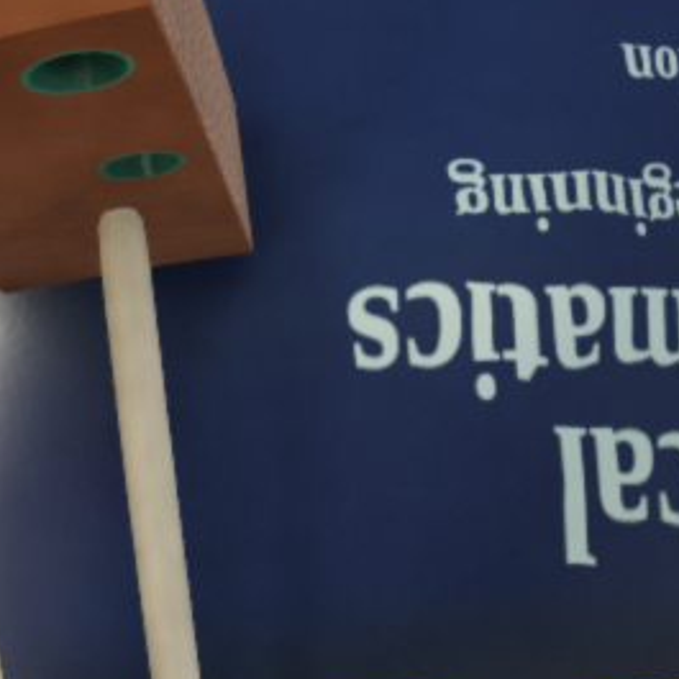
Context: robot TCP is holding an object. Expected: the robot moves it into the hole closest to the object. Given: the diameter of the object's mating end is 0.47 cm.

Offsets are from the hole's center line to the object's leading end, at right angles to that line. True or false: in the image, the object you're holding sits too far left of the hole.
True

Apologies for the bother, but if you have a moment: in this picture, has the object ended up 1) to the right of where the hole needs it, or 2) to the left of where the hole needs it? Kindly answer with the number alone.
2

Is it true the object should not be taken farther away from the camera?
Yes

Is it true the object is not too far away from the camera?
No

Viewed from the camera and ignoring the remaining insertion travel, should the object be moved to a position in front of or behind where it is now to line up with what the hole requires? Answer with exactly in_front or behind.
in_front
